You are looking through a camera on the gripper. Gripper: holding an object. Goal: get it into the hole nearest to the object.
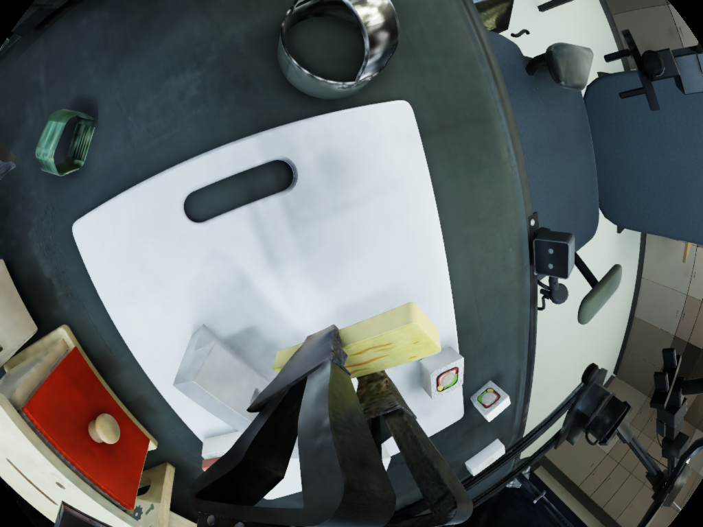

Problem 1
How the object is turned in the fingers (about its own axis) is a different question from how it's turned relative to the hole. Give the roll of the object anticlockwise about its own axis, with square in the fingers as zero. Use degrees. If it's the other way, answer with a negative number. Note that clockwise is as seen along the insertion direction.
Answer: +6
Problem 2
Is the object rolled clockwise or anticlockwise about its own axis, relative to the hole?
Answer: Anticlockwise
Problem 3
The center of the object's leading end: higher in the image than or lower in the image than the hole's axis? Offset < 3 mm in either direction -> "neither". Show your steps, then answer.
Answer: Leading end at [291, 371], hole at [269, 407]
Gap along the axis ≈ 28.2 mm
Pushed straight in, it lands at [258, 378]
Its miss has a component of 29.7 px toward the top of the picture
Scale that way ≈ 1.69 px/mm
Offset = 29.7 / 1.69 = 17.6 mm
=> Higher
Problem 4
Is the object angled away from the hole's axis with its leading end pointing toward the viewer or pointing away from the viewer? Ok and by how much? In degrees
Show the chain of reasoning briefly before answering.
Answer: If it were straight, the object would be seen about 44° from end-on
It's seen about 45° from end-on
Its rear end leans 45 - 44 = 1° away from the viewer, so its leading end points toward the viewer
=> Toward, 1 degree
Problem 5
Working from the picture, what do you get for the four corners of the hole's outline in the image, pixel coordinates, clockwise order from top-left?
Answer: [256, 387], [287, 409], [282, 425], [249, 403]
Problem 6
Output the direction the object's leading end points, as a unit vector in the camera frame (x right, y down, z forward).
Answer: [-0.81, 0.41, 0.43]
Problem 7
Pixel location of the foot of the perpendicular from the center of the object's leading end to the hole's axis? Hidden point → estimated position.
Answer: [303, 402]
